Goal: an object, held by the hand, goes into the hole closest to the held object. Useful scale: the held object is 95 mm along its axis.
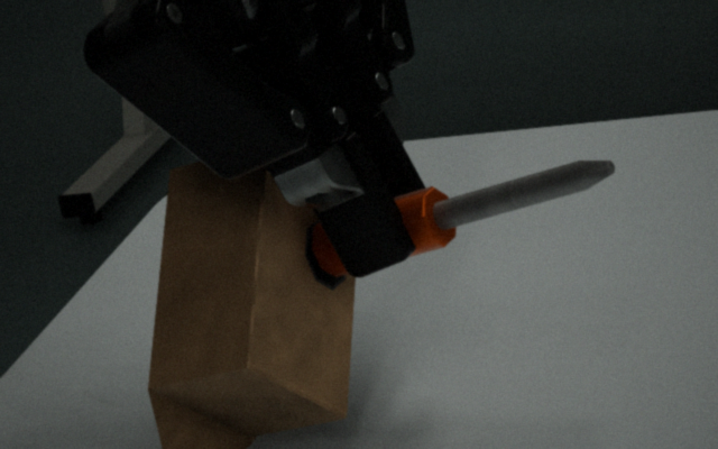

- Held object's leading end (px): [327, 248]
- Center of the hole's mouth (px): [326, 254]
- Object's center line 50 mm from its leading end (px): [471, 207]
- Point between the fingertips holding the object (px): [397, 251]
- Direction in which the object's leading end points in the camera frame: [-0.79, 0.23, 0.57]
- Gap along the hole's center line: 2.2 mm
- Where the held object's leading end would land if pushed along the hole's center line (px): [321, 250]
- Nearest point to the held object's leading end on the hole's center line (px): [332, 252]

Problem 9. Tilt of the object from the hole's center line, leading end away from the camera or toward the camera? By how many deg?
Away, 1°

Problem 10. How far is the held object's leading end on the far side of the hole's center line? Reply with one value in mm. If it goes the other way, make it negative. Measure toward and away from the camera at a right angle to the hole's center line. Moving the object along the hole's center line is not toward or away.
-2.0

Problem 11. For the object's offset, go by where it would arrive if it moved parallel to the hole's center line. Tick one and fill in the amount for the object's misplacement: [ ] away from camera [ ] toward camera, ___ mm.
Toward camera, 2.0 mm

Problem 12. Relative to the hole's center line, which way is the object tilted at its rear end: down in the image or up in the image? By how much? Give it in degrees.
Up, 2°

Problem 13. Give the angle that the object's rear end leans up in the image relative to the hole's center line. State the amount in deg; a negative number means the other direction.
2
